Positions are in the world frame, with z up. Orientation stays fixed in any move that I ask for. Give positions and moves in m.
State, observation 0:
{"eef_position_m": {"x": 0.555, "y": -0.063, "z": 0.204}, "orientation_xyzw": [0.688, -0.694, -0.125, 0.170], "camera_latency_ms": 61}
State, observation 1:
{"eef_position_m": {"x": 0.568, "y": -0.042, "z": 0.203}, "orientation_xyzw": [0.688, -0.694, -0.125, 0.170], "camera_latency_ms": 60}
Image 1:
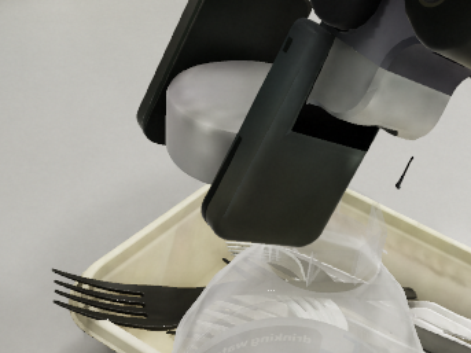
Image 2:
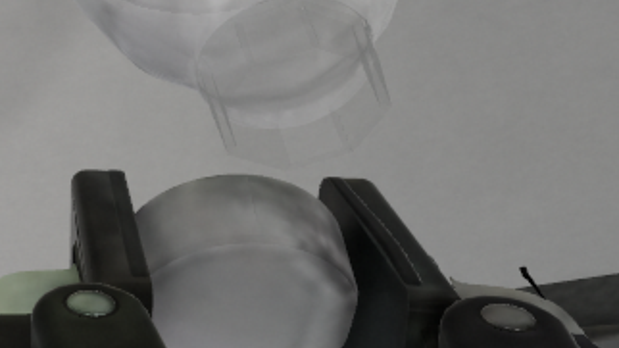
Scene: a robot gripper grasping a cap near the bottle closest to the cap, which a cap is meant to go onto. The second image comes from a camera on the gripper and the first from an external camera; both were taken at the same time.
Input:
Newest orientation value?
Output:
[0.688, -0.694, -0.125, 0.170]

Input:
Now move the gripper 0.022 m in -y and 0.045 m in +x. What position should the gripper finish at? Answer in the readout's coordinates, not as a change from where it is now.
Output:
{"x": 0.613, "y": -0.064, "z": 0.203}
